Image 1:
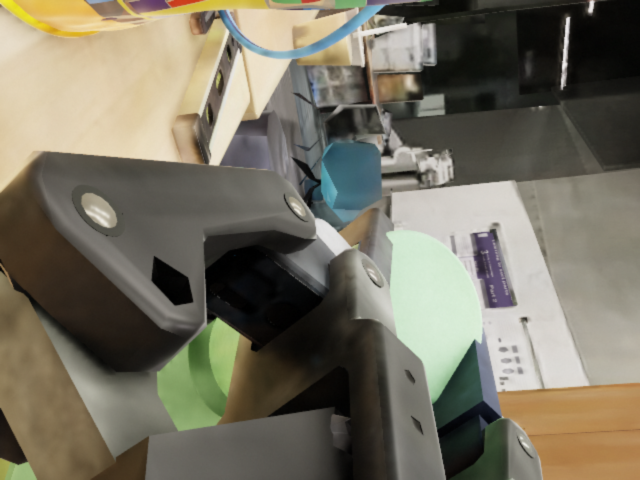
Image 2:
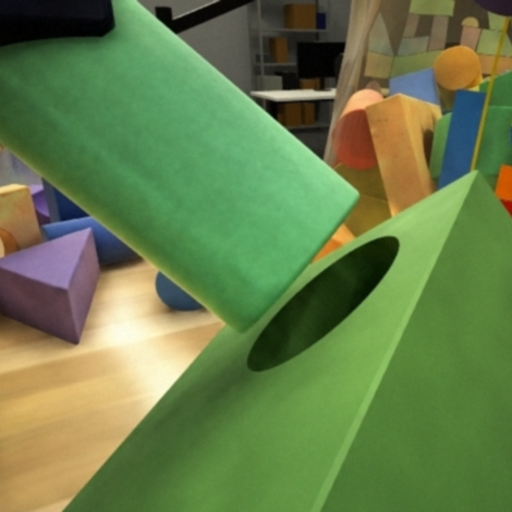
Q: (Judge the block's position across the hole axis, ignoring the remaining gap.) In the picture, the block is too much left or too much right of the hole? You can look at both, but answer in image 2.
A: Too much right

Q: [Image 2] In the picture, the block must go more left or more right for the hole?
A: More left

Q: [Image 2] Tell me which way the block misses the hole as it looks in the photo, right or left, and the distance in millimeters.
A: Right, 1.7 millimeters

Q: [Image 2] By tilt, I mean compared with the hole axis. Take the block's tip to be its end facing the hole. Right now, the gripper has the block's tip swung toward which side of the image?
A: Right

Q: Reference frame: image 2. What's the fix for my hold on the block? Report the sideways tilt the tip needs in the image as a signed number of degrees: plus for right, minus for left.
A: -9°

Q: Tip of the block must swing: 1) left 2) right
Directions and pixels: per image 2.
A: 1

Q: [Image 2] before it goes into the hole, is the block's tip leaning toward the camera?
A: yes
